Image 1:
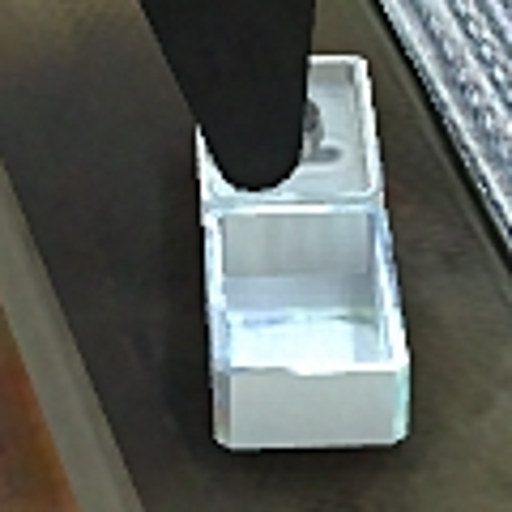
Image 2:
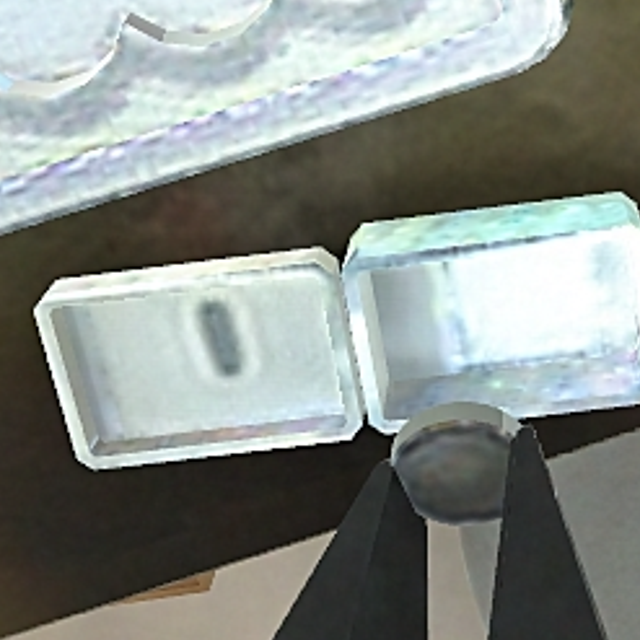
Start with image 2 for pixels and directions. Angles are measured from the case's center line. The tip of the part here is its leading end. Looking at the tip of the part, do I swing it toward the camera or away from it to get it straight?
Away
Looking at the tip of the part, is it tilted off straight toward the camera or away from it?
Toward
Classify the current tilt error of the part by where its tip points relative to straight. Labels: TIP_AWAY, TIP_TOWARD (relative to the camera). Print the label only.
TIP_TOWARD
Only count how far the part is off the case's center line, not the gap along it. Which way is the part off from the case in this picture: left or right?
left
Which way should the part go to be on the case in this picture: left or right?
right
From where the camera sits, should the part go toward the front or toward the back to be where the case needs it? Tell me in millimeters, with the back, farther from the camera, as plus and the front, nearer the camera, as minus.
-4 mm
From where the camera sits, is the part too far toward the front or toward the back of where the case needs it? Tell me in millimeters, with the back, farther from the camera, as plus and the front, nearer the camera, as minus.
+4 mm
